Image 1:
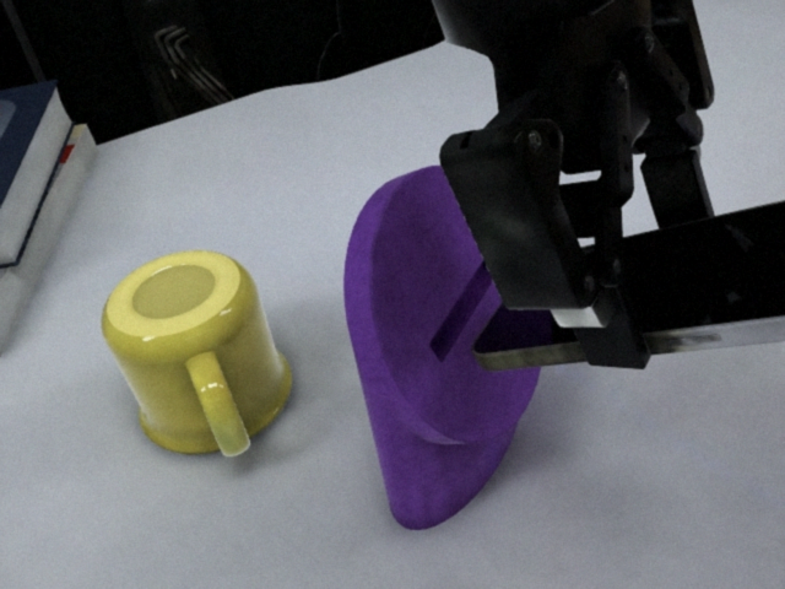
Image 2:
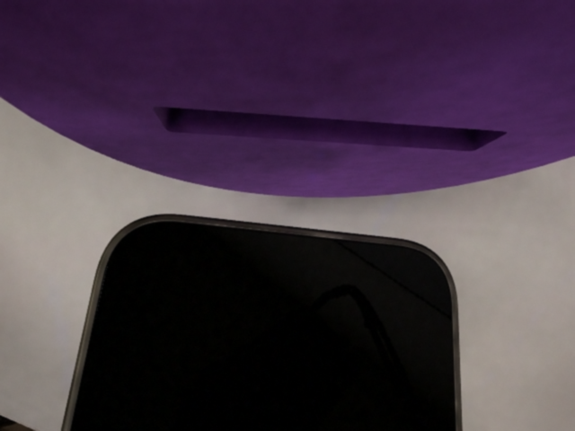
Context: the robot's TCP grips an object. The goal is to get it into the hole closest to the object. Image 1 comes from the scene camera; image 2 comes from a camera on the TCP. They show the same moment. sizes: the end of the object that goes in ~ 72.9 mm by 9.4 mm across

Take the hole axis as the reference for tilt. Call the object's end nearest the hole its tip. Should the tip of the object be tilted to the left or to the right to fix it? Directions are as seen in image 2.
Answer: The tip should be tilted to the left.

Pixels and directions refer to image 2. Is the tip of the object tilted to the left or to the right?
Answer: The tip is tilted to the right.

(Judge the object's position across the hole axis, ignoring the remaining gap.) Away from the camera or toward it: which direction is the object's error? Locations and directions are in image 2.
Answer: Away from the camera.

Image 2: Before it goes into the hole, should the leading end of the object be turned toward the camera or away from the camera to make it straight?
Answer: toward

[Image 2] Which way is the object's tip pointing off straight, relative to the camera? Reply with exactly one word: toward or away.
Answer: away

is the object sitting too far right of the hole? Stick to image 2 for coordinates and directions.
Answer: no
